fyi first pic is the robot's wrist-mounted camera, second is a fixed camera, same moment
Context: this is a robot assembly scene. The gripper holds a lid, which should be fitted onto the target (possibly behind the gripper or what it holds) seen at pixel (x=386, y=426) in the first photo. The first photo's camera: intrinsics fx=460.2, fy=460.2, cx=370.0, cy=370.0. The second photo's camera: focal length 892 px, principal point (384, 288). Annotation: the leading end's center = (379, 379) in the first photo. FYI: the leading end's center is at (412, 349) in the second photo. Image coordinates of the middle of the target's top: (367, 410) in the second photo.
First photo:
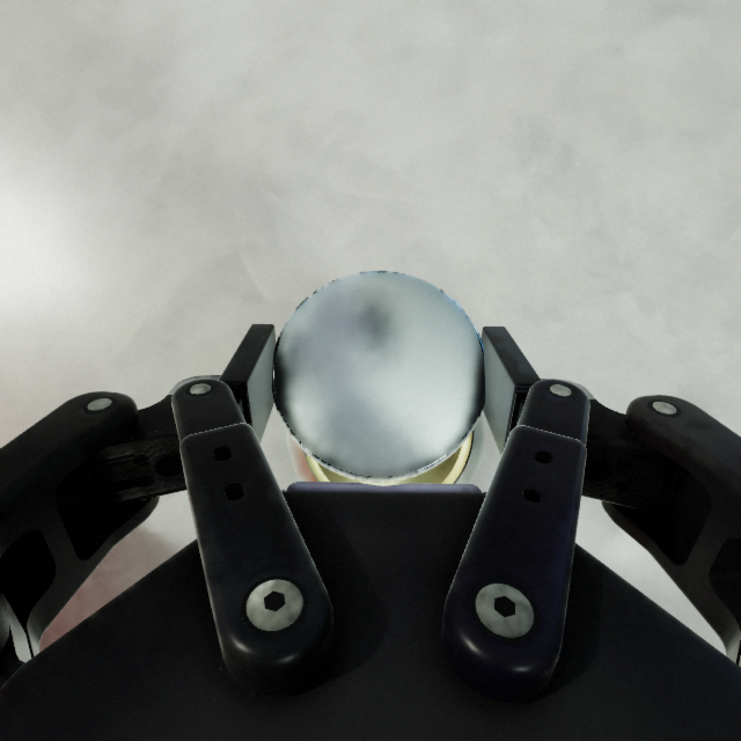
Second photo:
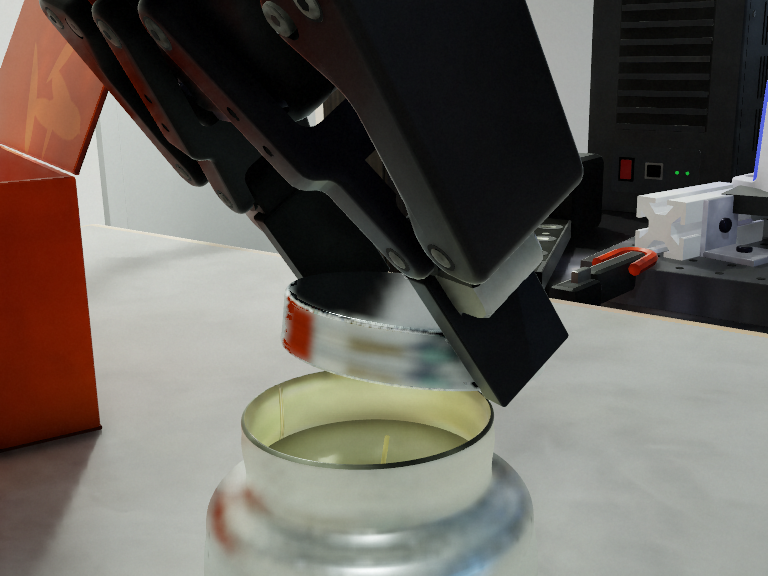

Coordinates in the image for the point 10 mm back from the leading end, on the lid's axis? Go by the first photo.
(379, 371)
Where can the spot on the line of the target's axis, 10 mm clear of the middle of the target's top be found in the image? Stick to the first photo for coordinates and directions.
(387, 426)
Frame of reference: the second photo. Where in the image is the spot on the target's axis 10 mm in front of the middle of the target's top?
(366, 370)
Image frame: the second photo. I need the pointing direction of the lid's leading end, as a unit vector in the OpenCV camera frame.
[-0.10, 0.98, 0.20]
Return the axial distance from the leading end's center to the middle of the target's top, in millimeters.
11.3 mm
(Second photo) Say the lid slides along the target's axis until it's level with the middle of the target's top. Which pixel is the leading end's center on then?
(412, 392)
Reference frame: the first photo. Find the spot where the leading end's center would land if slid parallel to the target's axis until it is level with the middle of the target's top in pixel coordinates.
(379, 382)
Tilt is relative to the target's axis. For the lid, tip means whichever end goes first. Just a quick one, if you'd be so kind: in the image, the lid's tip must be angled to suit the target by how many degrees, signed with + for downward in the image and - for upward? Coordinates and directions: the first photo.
-7°
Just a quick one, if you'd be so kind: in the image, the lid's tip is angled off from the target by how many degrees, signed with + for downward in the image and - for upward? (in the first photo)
+7°
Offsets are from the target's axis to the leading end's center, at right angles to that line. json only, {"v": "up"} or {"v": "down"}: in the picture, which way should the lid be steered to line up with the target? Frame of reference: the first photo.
{"v": "down"}
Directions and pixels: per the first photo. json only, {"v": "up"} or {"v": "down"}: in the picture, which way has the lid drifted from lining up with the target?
{"v": "up"}
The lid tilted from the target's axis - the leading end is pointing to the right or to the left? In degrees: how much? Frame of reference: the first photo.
Left, 1°
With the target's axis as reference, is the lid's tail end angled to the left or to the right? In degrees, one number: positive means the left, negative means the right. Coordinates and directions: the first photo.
-1
